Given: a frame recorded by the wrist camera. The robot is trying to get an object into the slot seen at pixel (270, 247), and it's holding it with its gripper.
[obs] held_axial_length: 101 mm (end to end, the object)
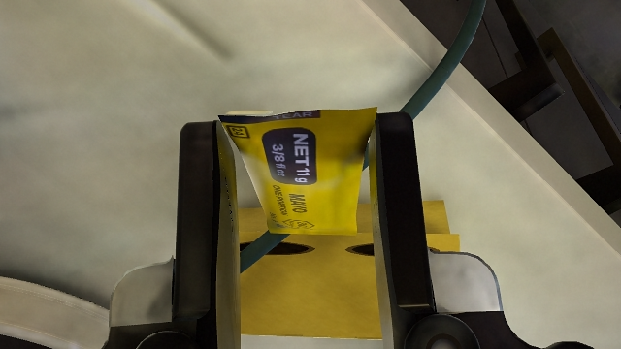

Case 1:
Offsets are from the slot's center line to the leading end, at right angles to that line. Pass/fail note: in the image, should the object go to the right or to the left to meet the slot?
To the left
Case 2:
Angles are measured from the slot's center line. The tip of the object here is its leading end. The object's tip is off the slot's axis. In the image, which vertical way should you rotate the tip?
Up
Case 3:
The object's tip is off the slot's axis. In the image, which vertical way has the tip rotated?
Down
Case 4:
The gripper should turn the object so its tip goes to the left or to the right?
So the tip goes to the right.
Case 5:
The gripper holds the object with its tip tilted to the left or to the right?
The tip is tilted to the left.
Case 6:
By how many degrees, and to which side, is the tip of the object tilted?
6° to the left
